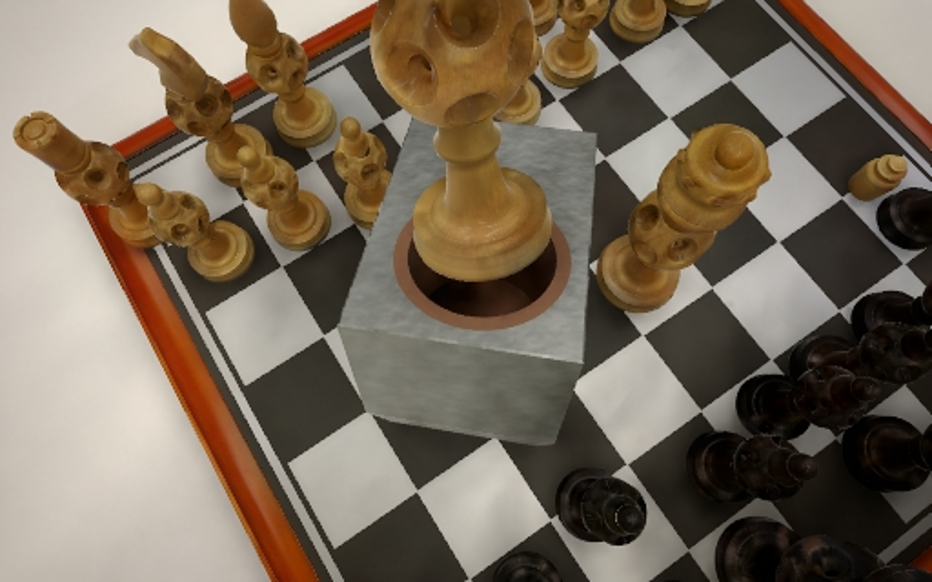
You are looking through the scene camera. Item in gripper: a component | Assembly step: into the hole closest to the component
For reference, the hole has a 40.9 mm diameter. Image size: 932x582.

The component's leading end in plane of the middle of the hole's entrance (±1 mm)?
No

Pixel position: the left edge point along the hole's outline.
(407, 251)

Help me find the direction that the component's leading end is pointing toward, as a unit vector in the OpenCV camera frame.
[0.14, 0.64, 0.76]

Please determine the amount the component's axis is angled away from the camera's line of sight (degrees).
46

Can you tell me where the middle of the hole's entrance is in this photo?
(482, 255)

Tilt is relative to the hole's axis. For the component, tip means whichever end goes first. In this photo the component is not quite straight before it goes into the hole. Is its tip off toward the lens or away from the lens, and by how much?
Toward the lens, 4°

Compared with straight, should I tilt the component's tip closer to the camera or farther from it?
Farther from the camera.

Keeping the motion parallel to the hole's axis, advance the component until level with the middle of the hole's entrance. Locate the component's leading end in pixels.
(482, 255)

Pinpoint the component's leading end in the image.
(483, 232)

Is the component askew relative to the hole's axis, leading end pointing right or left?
Right

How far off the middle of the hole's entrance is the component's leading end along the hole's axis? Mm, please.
9.5 mm

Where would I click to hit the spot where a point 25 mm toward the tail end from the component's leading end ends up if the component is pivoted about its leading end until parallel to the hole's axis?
(486, 158)

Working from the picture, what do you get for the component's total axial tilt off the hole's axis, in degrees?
9
